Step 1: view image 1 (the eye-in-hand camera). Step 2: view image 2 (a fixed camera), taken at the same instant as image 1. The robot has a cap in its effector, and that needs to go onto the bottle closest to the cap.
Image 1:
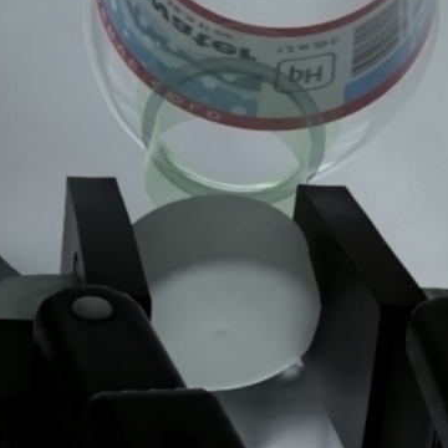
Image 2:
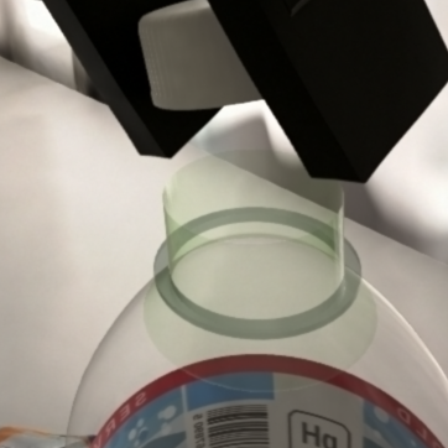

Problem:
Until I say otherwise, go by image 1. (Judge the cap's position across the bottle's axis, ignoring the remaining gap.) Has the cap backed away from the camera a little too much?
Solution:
Yes

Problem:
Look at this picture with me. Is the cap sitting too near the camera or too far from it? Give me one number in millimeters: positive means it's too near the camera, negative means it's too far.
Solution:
-2 mm

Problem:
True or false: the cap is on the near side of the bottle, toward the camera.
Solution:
False

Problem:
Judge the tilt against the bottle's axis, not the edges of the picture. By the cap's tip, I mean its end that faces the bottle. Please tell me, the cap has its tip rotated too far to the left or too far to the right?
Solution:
Too far to the left.

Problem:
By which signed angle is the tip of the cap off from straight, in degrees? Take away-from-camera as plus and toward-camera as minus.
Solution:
-3°

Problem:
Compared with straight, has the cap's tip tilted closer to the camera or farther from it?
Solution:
Closer to the camera.
